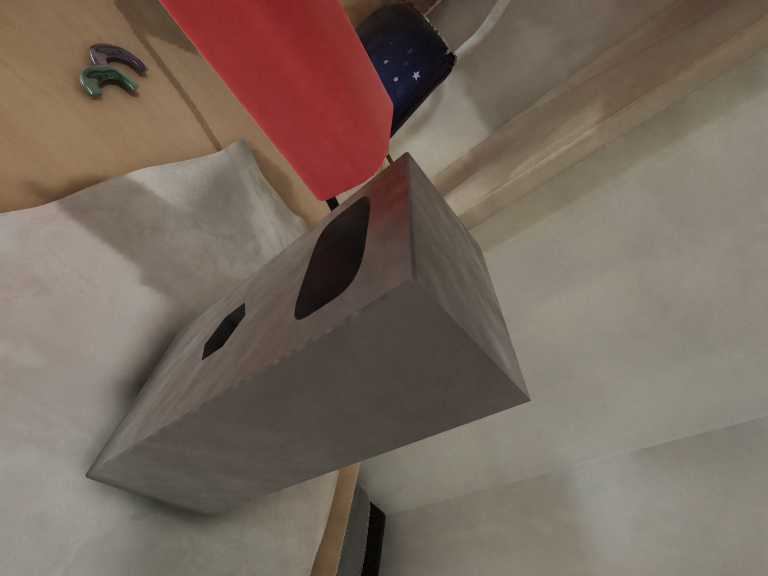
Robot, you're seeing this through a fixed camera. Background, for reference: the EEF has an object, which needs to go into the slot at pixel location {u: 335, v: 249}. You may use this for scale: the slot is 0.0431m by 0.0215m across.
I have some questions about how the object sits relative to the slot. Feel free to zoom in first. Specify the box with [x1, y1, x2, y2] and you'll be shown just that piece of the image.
[130, 0, 550, 420]
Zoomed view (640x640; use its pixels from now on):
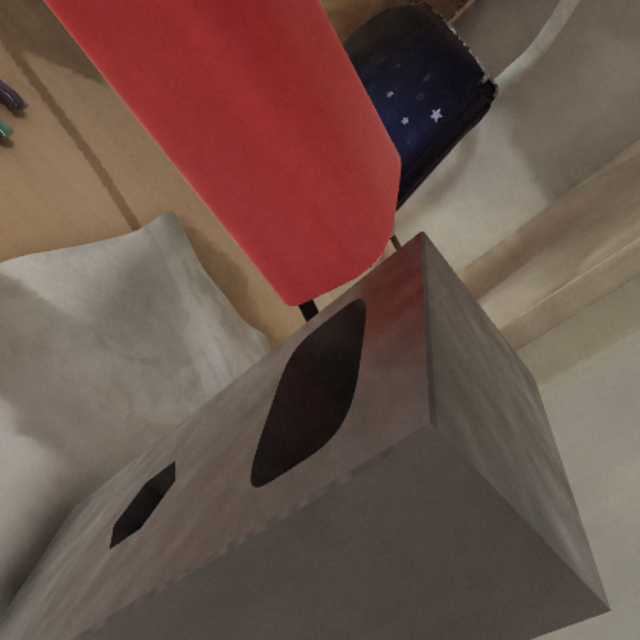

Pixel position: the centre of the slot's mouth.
(313, 379)

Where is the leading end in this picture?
(346, 222)

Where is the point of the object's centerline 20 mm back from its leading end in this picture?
(272, 106)

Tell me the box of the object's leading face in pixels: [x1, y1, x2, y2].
[284, 153, 401, 306]

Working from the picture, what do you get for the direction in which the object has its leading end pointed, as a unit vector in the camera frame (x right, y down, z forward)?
[0.49, 0.60, 0.63]

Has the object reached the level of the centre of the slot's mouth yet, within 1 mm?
no

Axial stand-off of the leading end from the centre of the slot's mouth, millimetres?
12 mm

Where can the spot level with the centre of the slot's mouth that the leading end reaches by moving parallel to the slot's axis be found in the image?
(389, 274)

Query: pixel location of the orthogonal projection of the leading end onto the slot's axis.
(260, 329)

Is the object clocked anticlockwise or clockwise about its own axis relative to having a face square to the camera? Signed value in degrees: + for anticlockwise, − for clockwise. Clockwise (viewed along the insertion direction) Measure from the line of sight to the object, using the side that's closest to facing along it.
-21

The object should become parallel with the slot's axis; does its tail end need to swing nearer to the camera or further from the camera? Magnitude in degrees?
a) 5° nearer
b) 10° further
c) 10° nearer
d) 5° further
b

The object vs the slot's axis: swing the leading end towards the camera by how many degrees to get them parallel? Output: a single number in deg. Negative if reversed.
10

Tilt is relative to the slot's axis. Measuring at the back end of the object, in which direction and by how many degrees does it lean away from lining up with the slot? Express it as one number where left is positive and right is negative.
-6°

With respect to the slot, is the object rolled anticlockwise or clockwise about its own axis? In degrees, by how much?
clockwise, 7°

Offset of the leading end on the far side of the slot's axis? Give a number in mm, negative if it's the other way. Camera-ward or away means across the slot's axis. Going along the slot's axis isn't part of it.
13

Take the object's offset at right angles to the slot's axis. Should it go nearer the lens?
Yes
